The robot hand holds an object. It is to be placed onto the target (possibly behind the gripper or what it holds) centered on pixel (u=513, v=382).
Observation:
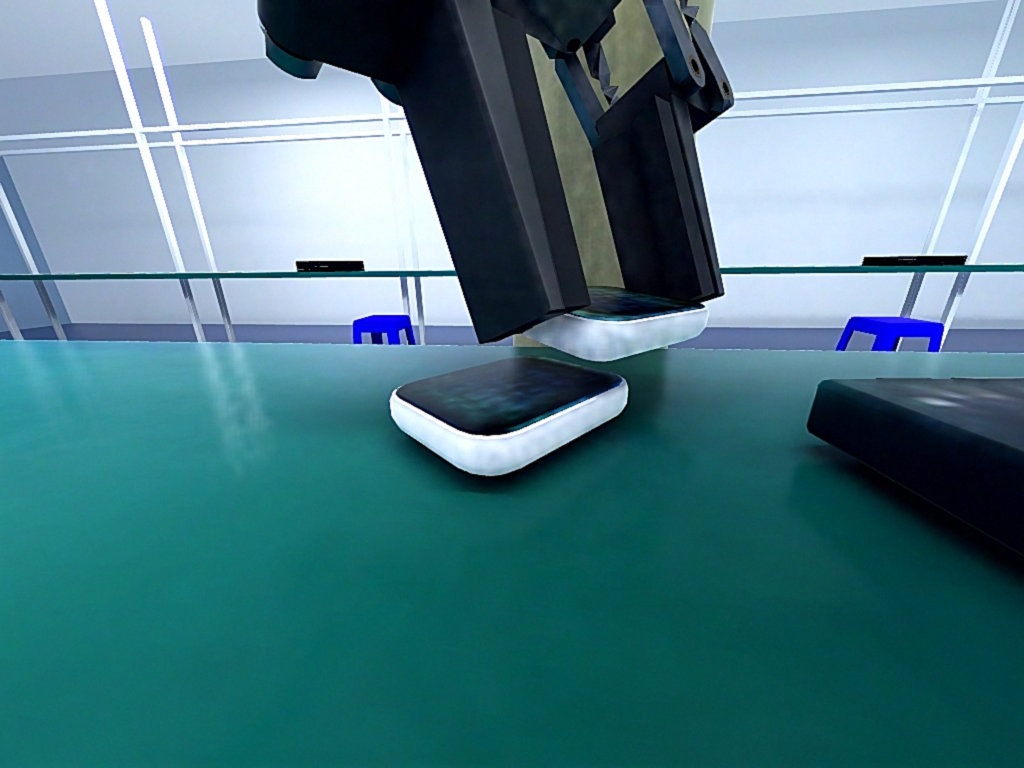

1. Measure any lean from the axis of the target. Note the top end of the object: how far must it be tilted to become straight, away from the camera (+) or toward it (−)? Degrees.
4.0°
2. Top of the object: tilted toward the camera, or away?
Toward
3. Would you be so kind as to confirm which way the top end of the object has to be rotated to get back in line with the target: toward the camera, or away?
Away
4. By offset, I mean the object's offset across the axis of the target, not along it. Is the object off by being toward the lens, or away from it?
Away from the lens, 19.9 mm.
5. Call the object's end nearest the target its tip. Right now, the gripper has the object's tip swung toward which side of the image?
Left
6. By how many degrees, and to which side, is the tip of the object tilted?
4.9° to the left
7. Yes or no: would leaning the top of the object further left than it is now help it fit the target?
yes
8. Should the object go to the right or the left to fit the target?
It should go to the left.
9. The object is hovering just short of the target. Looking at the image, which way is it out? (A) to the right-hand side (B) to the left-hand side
A
